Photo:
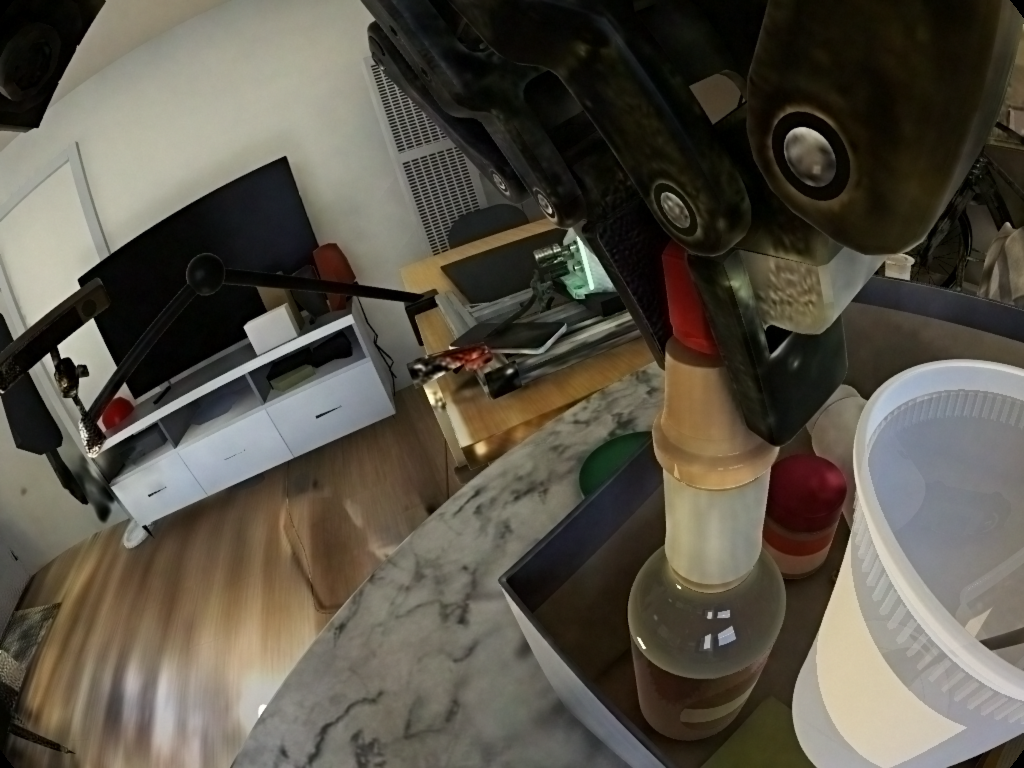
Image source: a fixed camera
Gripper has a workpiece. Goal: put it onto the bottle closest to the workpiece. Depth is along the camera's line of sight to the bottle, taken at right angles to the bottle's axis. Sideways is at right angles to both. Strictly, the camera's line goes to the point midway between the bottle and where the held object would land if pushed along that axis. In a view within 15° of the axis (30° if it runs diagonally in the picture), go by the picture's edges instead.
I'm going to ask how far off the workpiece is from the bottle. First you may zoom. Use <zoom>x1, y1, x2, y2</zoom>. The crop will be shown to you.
<zoom>610, 210, 840, 440</zoom>
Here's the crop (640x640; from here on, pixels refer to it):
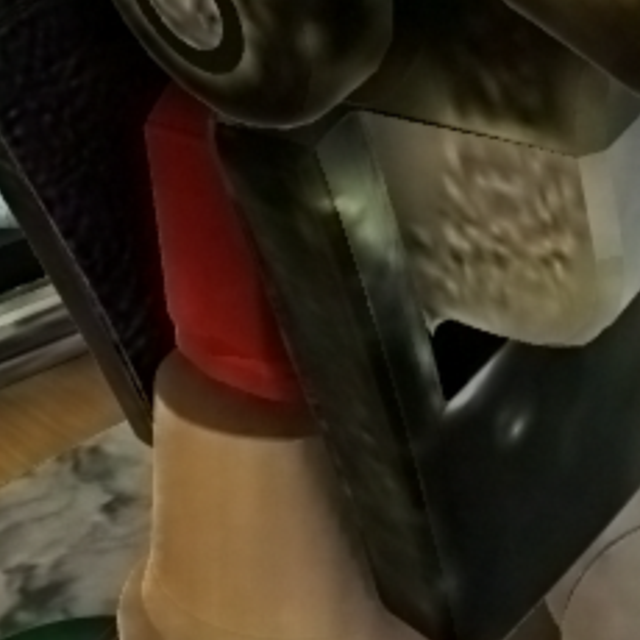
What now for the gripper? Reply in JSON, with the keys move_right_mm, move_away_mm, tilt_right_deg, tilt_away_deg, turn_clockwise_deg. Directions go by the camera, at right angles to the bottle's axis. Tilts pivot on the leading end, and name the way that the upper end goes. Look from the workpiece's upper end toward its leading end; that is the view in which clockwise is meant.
{"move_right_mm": -4.4, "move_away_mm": -2.8, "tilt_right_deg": -1, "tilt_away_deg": -1, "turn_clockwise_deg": 0}
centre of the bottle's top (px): (288, 368)
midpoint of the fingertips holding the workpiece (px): (389, 459)
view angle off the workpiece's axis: 66 degrees
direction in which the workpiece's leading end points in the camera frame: [0.25, 0.85, 0.46]
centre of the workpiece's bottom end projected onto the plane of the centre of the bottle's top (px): (354, 345)
